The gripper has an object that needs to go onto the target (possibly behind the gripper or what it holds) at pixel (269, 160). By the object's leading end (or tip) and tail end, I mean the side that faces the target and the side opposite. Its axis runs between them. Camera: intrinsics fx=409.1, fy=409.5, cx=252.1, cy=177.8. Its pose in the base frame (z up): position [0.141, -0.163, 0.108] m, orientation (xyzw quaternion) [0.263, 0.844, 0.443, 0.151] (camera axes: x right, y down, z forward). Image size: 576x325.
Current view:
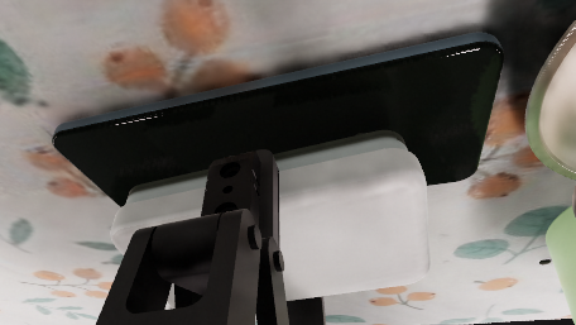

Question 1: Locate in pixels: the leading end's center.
[273, 213]

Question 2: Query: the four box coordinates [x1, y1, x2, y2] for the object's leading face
[121, 124, 413, 272]

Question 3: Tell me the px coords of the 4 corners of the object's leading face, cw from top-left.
[121, 188], [403, 124], [413, 235], [185, 272]

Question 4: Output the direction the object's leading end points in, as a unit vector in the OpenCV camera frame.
[0.03, -0.69, 0.72]

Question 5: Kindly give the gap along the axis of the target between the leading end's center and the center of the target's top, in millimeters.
18.1

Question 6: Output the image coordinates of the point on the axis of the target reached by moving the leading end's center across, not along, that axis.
[269, 199]

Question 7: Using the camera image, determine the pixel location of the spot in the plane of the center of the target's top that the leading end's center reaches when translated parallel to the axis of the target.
[273, 175]

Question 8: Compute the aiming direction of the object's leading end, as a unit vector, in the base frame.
[0.11, 0.18, -0.98]

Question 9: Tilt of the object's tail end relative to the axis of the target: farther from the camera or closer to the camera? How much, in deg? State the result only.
12° closer

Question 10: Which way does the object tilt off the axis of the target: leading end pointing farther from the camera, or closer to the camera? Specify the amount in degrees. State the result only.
12° farther

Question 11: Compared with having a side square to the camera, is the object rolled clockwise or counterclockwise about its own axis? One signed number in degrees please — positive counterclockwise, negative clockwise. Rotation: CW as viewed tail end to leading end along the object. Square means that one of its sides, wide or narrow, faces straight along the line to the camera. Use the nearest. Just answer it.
16

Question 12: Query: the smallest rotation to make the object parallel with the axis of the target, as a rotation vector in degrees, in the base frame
[-10, 6, 0]

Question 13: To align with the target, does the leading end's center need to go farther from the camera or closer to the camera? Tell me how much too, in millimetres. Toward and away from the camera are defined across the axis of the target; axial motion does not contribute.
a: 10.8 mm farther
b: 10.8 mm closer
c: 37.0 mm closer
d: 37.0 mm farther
b

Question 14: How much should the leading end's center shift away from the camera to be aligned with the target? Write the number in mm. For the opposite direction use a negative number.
-10.8

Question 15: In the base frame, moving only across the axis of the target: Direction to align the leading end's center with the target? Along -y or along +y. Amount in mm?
9.8 mm -y

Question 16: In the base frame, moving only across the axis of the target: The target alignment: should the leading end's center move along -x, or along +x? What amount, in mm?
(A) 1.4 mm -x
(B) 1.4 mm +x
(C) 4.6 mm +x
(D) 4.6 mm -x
D

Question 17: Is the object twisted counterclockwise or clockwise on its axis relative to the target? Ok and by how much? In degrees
1° counterclockwise

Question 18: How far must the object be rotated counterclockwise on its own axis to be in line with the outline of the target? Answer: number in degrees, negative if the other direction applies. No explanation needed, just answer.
-1

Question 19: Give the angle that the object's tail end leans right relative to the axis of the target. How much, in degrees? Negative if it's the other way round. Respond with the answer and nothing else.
0
